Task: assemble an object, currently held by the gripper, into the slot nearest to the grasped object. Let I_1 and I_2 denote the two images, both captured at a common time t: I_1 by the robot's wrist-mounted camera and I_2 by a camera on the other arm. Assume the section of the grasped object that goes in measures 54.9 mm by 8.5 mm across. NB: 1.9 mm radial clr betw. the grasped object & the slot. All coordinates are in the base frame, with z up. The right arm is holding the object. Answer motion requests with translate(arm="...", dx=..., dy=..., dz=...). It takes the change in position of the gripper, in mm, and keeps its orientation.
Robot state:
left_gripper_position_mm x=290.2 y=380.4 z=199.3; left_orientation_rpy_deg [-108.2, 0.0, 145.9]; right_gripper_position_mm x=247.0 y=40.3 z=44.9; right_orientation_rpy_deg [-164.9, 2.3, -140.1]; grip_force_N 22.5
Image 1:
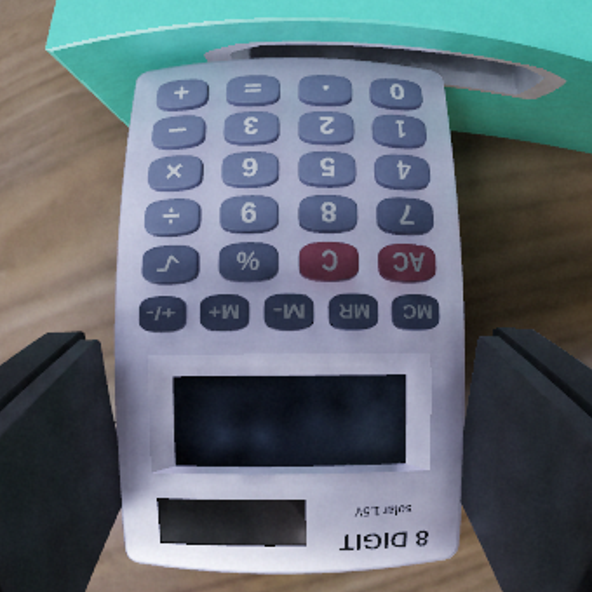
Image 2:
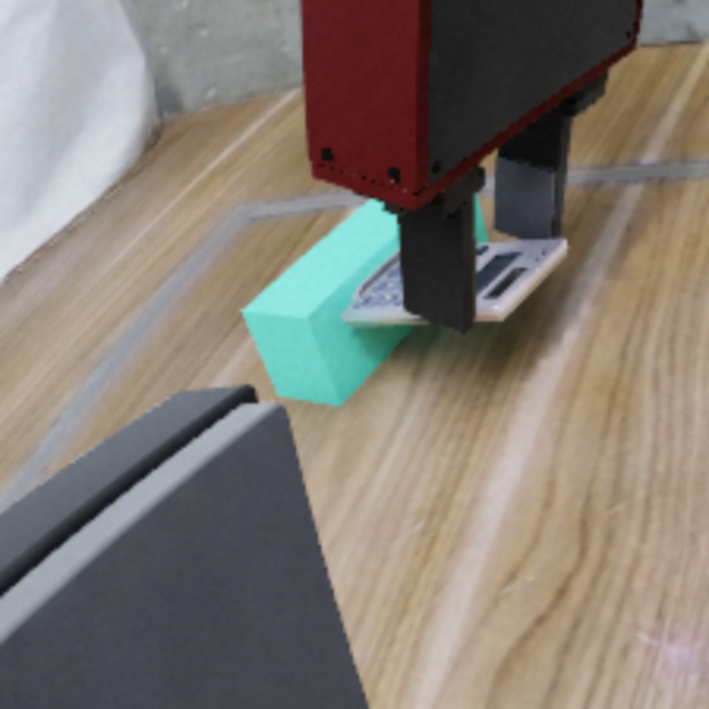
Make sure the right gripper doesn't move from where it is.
translate(arm="right", dx=0.0, dy=0.0, dz=0.0)
